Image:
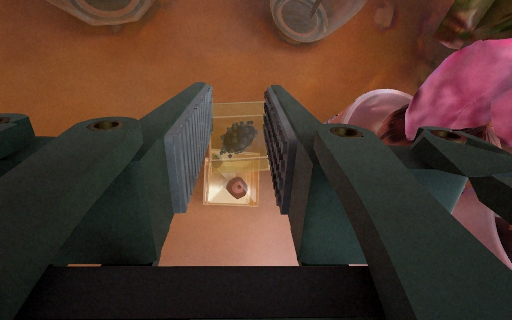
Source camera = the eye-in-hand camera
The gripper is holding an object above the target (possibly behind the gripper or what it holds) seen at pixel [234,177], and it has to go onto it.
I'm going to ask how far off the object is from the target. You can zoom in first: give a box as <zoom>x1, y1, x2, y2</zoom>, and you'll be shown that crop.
<zoom>130, 60, 320, 250</zoom>
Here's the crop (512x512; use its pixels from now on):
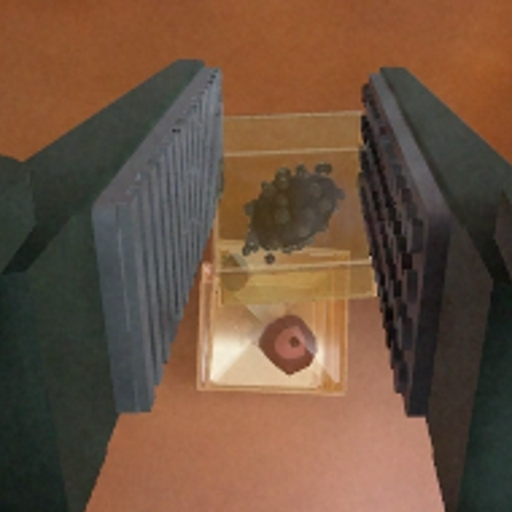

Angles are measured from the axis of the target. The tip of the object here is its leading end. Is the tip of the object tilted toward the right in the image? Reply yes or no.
yes

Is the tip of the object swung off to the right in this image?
Yes.

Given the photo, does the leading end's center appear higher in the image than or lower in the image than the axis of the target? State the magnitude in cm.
1.6 cm higher

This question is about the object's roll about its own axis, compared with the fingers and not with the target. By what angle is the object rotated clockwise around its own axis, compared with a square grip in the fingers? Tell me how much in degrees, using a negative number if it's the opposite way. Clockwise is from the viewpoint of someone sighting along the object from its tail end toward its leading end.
-5.1

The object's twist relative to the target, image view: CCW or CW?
CCW

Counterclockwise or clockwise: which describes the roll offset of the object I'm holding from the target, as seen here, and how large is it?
Counterclockwise, 5.5°.

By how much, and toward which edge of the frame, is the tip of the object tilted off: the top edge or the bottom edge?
8.0° toward the bottom edge

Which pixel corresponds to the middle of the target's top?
[281, 316]

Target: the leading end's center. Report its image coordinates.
[293, 224]

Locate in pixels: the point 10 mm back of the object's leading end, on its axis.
[292, 201]

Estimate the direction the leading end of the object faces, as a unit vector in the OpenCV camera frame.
[-0.06, 0.34, 0.94]

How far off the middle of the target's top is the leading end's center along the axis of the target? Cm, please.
Can't tell exactly when looking along the axis: roughly 0.6 to 2.2 cm. A look from the side would help.

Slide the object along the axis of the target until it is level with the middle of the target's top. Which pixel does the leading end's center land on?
[278, 244]
